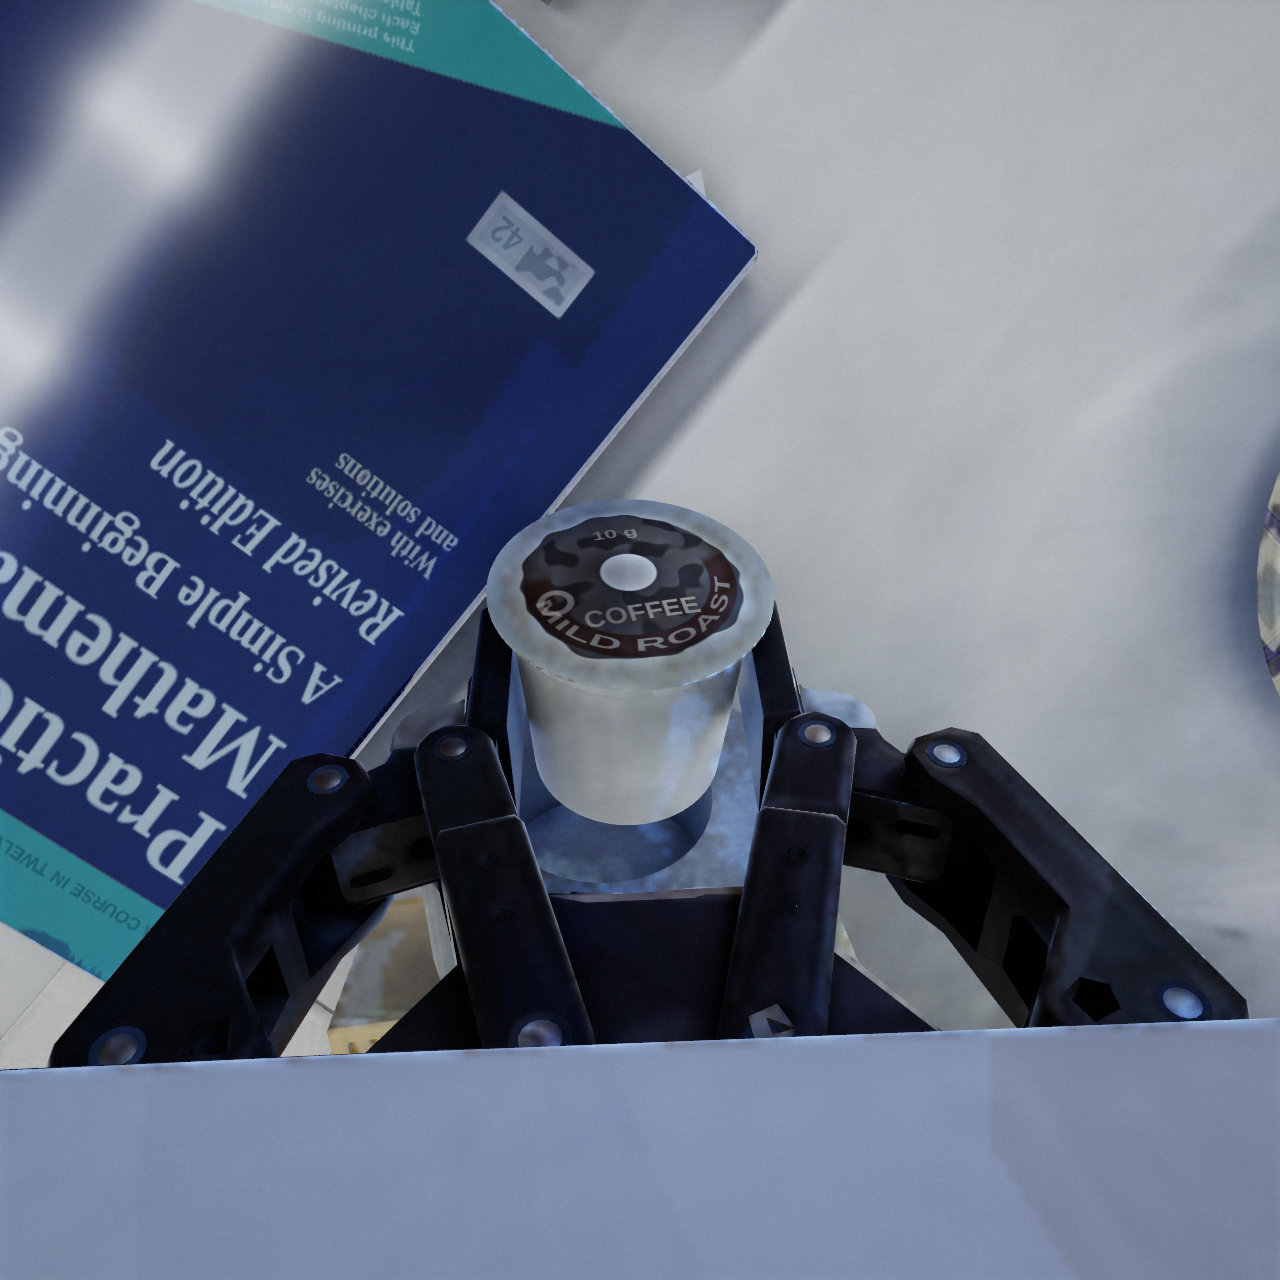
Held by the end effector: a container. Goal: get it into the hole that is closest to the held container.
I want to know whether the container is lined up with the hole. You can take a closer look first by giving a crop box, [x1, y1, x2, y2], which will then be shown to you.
[480, 500, 990, 1010]
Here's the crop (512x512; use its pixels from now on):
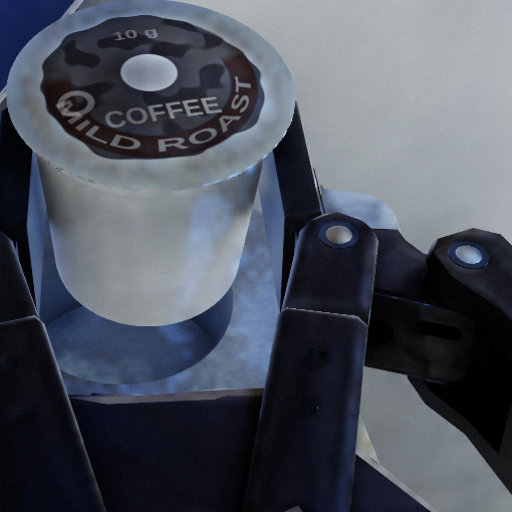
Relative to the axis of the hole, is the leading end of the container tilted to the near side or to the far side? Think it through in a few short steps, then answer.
If it were straight, the container would be seen about 44° from end-on
It's seen about 41° from end-on
Its tail end leans 44 - 41 = 3° to the near side, so its leading end points to the far side
Final answer: far side
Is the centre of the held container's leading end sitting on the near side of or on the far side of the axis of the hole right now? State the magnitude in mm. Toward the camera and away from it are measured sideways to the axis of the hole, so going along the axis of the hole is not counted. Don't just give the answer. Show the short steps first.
Leading end at (147, 254), hole at (123, 294)
Gap along the axis ≈ 14.1 mm
Pushed straight in, it lands at (146, 300)
Its miss has a component of 6.4 px to the near side
Scale that way ≈ 3.57 px/mm
Offset = 6.4 / 3.57 = 1.8 mm
Final answer: near side, 1.8 mm
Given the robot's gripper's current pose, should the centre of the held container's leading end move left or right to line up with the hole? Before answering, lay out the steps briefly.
Leading end at (147, 254), hole at (123, 294)
Gap along the axis ≈ 14.1 mm
Pushed straight in, it lands at (146, 300)
Its miss has a component of 22.9 px right
Scale that way ≈ 4.73 px/mm
Offset = 22.9 / 4.73 = 4.8 mm
Final answer: left
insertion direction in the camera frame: [-0.02, 0.76, 0.65]
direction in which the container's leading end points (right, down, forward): [-0.02, 0.72, 0.69]
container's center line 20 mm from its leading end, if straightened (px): (148, 181)
